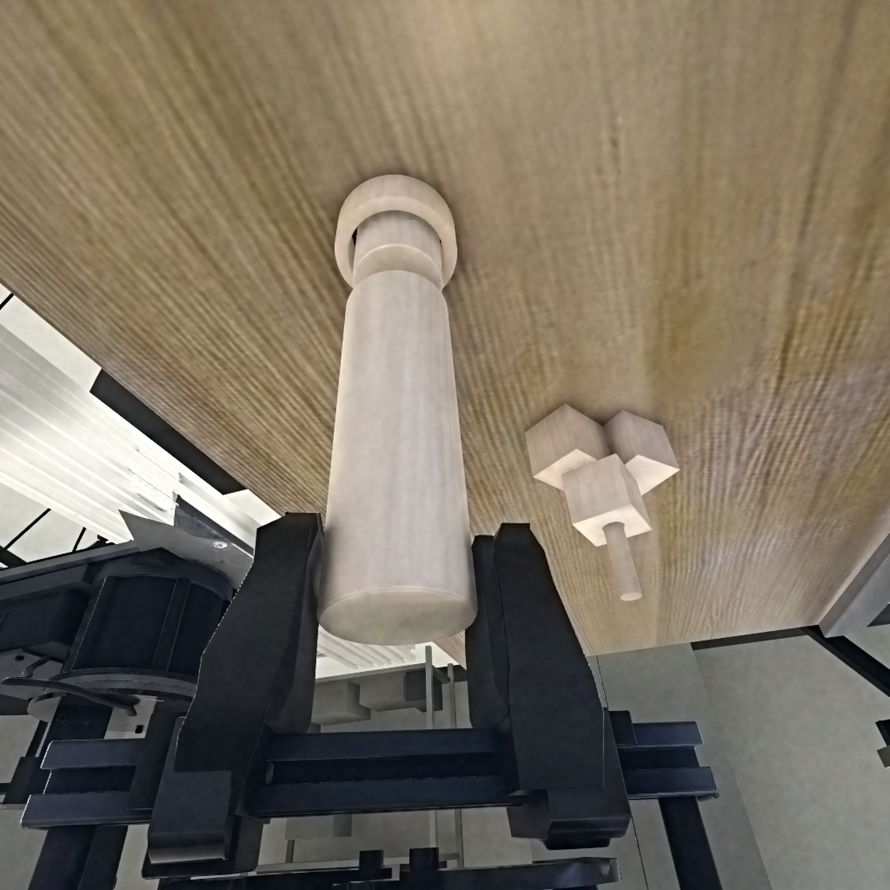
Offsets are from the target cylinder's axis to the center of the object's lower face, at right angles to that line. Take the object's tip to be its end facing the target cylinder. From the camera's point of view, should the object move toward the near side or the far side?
Toward the far side.
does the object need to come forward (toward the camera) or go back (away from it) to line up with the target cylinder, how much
back, 3.2 mm
